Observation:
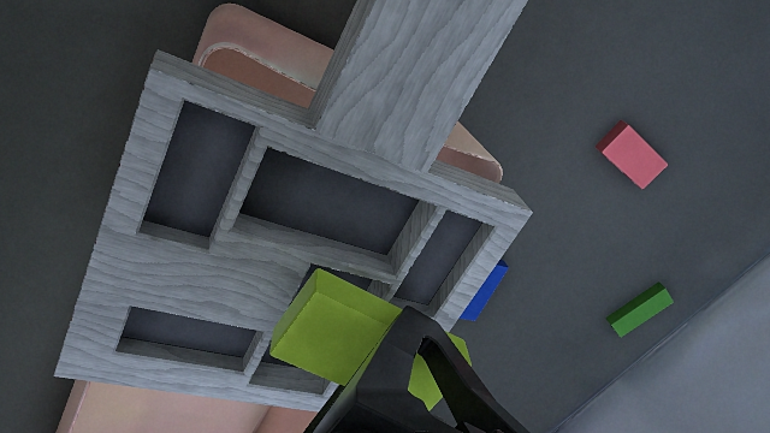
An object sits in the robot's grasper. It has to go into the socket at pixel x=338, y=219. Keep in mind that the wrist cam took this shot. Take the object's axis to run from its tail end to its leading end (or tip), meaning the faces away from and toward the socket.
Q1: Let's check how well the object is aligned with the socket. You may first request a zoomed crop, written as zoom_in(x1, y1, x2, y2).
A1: zoom_in(120, 63, 490, 433)
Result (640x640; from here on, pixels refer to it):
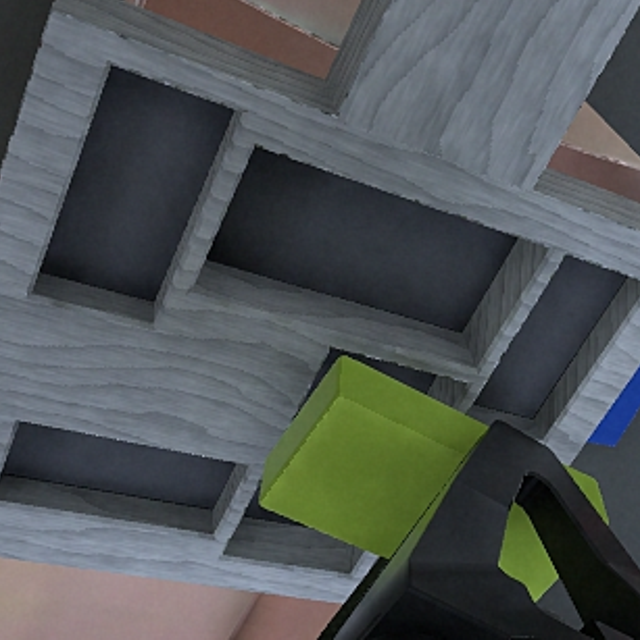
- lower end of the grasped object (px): (434, 468)
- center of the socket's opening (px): (378, 271)
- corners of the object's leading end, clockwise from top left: (341, 350), (598, 477), (514, 569), (263, 459)
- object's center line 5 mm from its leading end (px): (436, 486)
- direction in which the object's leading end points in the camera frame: [-0.07, -0.48, 0.87]
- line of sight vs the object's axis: 41°
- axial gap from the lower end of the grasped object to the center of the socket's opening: 20 mm
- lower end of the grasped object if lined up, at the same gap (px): (397, 333)
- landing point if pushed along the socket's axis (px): (414, 401)

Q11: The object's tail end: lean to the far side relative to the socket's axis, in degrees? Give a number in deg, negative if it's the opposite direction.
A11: -6

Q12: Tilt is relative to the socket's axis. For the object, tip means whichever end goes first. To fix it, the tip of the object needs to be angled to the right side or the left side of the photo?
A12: It needs to be angled to the left side.

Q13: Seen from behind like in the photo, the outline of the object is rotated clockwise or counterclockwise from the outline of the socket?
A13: clockwise

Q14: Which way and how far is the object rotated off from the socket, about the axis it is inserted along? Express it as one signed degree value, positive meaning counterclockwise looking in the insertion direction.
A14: -7°

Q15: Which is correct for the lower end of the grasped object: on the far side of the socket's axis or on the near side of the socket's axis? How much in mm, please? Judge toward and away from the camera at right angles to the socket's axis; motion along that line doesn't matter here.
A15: 34 mm to the far side
